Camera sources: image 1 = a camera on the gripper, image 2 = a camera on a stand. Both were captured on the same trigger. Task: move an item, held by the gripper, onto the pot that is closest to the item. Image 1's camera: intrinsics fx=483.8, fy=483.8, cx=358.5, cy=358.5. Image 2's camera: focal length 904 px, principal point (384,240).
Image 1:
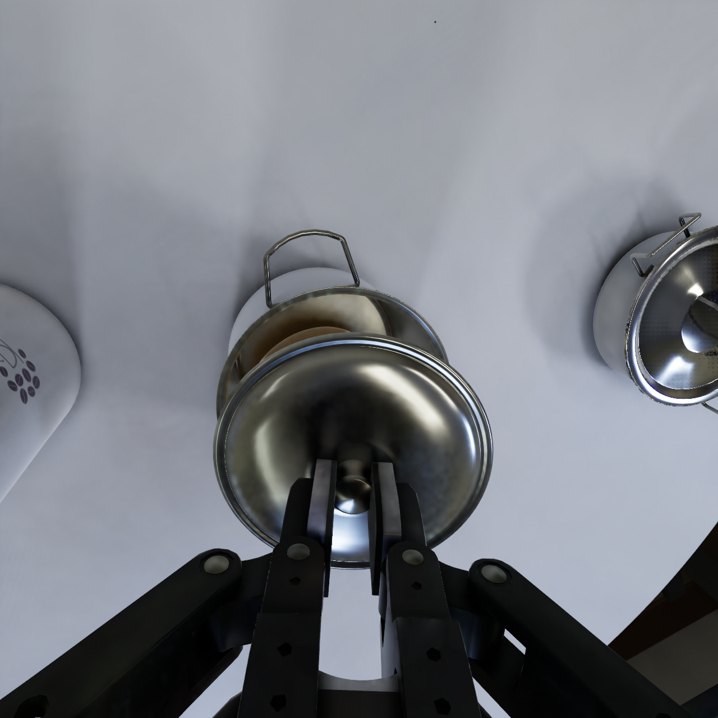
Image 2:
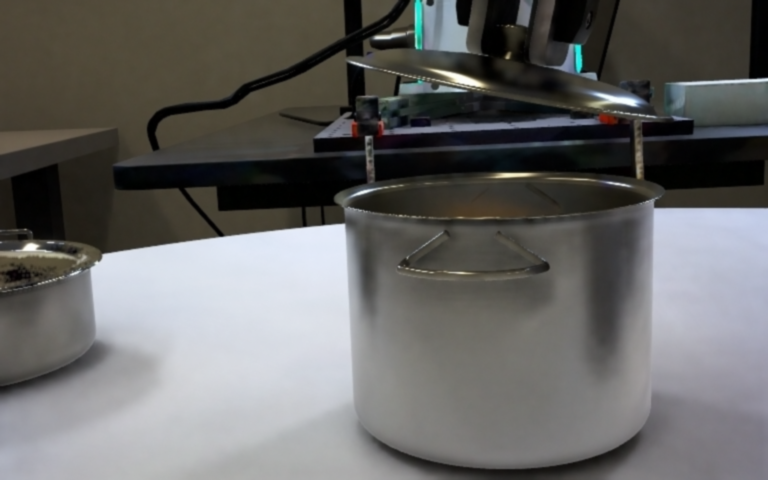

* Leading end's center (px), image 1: (353,463)
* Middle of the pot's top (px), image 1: (340,405)
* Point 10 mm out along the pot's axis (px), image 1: (345,416)
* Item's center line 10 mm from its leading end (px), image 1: (353,480)
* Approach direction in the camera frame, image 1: [-0.22, -0.33, 0.92]
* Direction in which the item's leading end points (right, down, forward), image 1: [-0.01, -0.39, 0.92]
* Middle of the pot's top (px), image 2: (495,190)
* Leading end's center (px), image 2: (506,89)
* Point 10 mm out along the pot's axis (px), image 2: (495,156)
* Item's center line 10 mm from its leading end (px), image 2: (513,55)
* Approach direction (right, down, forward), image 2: [0.04, 0.98, 0.19]
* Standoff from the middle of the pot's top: 28.8 mm
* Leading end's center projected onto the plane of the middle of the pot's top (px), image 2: (507,186)
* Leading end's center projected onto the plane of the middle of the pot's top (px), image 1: (338,425)

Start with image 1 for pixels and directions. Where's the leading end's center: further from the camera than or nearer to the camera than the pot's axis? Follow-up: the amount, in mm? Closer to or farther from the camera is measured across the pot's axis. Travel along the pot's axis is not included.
Further, 8.1 mm

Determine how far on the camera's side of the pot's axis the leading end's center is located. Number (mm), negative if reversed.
-8.1

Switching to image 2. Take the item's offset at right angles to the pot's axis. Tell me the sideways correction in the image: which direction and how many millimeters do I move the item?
Left, 3.6 mm

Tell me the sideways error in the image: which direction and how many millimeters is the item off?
Right, 3.6 mm

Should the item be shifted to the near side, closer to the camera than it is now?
Yes

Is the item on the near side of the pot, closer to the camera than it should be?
No
